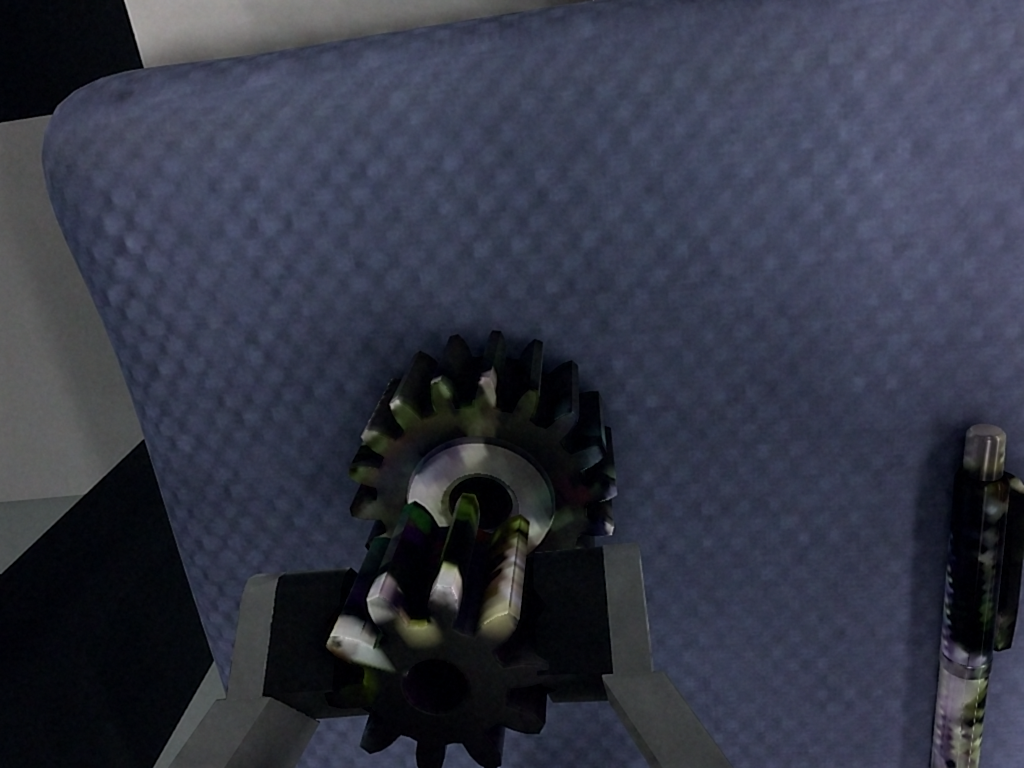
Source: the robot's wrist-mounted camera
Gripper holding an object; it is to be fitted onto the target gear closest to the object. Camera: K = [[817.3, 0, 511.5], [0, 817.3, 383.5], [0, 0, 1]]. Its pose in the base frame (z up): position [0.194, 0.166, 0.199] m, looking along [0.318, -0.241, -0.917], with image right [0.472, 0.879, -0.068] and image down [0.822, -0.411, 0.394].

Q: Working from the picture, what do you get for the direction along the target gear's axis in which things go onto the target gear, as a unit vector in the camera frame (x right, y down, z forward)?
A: [0.07, -0.39, 0.92]
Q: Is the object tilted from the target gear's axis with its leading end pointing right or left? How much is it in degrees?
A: right, 1°
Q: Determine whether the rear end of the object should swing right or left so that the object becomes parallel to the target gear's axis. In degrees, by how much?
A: right, 1°
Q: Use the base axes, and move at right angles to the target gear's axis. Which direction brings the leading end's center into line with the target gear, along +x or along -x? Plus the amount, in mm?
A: +x, 2 mm
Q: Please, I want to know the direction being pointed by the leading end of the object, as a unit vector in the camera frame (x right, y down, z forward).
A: [0.07, -0.34, 0.94]
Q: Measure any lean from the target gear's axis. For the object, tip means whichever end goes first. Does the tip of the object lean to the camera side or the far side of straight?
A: It leans to the far side, by 3°.
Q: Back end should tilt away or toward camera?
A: away
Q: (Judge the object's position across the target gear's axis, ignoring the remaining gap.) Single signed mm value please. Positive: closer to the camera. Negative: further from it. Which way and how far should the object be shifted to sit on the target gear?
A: -2
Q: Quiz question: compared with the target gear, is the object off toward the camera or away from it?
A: Toward it
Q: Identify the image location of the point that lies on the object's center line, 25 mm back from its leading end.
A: (435, 687)
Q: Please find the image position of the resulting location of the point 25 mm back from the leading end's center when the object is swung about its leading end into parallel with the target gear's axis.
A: (436, 696)
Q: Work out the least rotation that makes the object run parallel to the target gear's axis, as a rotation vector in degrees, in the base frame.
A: [1, 3, 0]
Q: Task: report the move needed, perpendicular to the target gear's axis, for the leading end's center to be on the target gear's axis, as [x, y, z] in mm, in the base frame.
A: [1.9, -0.5, 0.0]
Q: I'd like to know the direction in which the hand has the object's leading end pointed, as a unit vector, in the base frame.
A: [0.06, -0.02, -1.00]
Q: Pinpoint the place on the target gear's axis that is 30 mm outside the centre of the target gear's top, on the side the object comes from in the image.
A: (459, 614)
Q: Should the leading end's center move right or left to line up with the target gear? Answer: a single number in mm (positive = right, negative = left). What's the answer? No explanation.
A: 1
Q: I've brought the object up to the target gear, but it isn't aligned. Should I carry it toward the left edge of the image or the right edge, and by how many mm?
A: The right edge, 1 mm
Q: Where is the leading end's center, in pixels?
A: (461, 577)
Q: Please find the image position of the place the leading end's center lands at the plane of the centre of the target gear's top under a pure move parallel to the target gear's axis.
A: (477, 498)
